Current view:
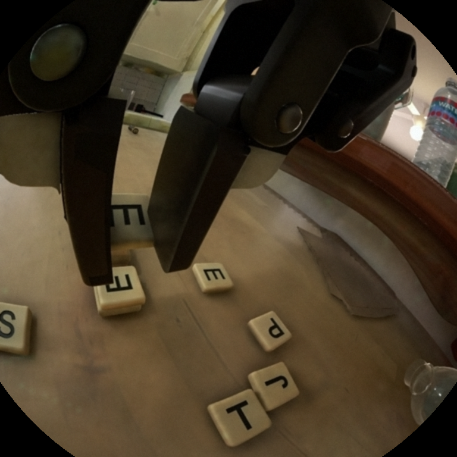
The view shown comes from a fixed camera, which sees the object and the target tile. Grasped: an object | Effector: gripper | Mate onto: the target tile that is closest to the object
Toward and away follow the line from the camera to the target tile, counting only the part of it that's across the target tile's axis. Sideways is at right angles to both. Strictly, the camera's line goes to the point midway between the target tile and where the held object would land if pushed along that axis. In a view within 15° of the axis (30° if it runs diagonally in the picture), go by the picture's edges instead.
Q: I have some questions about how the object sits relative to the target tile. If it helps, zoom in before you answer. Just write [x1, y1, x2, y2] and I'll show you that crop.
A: [30, 190, 200, 360]
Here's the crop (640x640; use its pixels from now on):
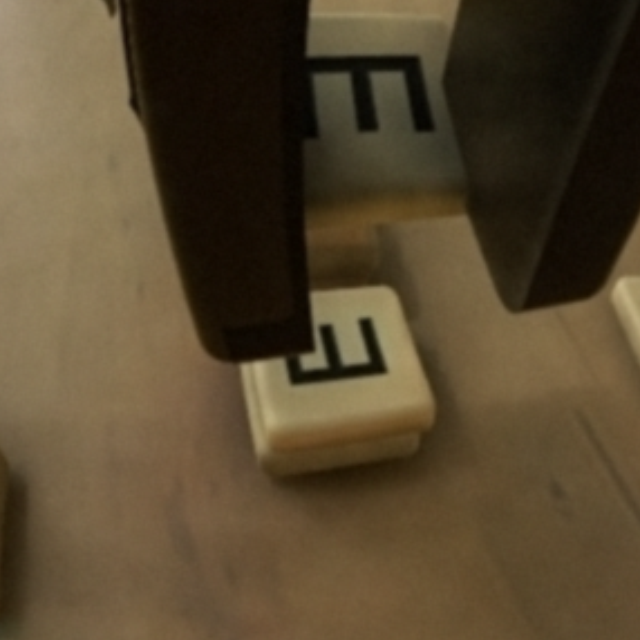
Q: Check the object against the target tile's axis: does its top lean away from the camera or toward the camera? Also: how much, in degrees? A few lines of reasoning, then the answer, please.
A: If it were straight, the object would be seen about 55° from end-on
It's seen about 37° from end-on
Its top leans 55 - 37 = 18° toward the camera, so its lower end points away from the camera
Answer: toward, 18°
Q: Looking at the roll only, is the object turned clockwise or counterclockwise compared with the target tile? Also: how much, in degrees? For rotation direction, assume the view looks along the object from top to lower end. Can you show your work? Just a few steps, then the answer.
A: Across its lower end, its midline runs from x=245, y=132 to x=458, y=122
Matched to the target tile, that would run from x=245, y=132 to x=458, y=122
So it's rolled about 0°
Answer: 0°
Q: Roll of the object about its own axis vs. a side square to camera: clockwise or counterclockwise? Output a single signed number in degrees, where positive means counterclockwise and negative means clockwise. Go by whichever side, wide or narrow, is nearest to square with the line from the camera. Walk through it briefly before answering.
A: Across its lower end, its midline runs from x=245, y=132 to x=458, y=122
Square to the camera, that would run from x=248, y=109 to x=460, y=144
So it's rolled about 14° counterclockwise
Answer: 14
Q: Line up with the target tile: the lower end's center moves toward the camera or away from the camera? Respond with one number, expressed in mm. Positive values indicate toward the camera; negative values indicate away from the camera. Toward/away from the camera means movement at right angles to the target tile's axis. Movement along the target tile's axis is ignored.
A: 0.3
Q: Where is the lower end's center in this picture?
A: x=354, y=127
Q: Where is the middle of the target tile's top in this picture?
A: x=335, y=350
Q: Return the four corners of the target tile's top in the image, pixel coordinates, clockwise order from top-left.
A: x=243, y=292, x=395, y=280, x=441, y=409, x=267, y=435
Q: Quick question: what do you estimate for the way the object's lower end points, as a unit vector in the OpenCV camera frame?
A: [-0.50, 0.57, 0.65]
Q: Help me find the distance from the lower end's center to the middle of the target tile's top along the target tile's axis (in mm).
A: 29.4 mm
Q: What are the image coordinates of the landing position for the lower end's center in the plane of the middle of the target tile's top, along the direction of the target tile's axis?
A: x=337, y=348
